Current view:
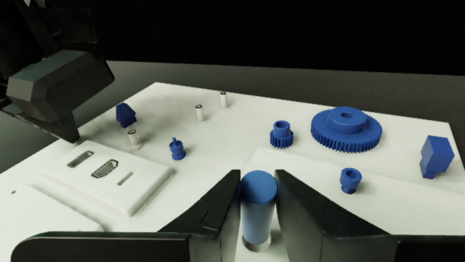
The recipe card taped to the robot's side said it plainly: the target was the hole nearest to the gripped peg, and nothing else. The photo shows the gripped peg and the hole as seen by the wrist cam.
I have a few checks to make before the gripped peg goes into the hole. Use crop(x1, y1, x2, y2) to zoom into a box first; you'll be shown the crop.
crop(170, 82, 350, 262)
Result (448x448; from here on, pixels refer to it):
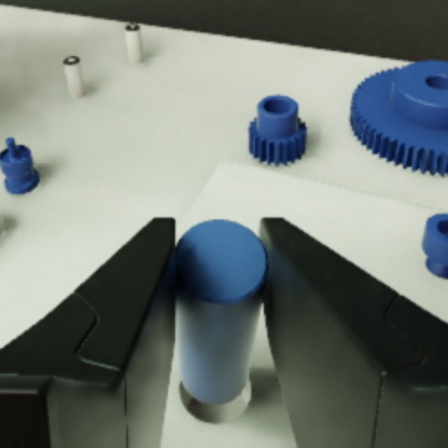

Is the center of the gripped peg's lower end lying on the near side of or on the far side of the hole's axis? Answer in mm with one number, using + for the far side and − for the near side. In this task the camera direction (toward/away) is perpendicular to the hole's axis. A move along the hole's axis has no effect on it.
-1.5

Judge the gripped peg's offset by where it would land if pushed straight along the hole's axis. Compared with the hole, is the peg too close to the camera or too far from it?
Too close

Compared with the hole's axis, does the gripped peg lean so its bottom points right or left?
left

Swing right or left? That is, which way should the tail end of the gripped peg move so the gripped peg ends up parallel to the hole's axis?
left

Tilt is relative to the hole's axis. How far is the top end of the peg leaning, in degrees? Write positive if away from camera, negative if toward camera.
-12°

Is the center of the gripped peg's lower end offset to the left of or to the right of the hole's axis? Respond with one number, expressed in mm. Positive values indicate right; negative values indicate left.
0.0

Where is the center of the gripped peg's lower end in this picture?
[213, 368]

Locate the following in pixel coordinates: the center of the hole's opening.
[214, 388]

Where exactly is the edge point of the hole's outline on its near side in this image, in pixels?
[217, 423]

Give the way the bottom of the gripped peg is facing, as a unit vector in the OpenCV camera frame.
[0.05, 0.68, 0.73]

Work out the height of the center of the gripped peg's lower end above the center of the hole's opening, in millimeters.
10.4

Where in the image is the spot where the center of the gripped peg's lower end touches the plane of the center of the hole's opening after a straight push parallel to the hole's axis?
[215, 394]

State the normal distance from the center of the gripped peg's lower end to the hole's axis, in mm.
1.5
